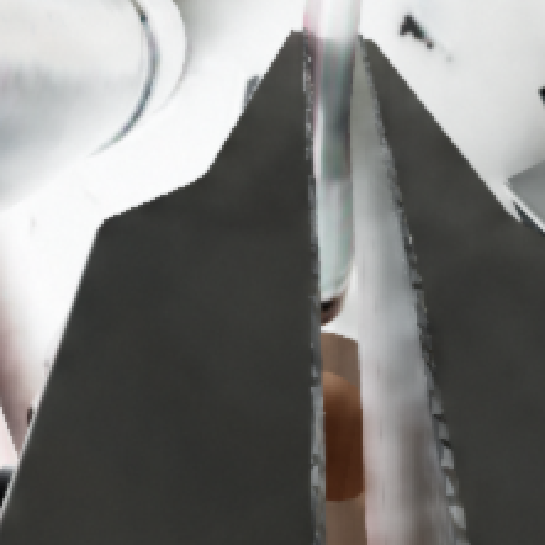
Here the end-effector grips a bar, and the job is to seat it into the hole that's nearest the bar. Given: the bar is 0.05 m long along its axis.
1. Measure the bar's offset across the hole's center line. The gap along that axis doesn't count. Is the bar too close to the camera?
No.
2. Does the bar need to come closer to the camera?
Yes.
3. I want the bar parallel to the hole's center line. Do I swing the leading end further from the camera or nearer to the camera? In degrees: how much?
9.9° further
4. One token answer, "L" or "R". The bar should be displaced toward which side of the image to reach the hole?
R
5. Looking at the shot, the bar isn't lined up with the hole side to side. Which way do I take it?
Right
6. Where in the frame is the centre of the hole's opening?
[325, 431]
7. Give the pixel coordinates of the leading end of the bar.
[301, 295]
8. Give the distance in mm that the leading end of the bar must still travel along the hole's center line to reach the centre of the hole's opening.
3.7 mm
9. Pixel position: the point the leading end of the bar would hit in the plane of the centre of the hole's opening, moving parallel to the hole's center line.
[297, 322]
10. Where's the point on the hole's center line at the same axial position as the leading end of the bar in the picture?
[330, 402]
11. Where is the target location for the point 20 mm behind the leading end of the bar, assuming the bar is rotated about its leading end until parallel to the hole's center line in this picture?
[322, 139]
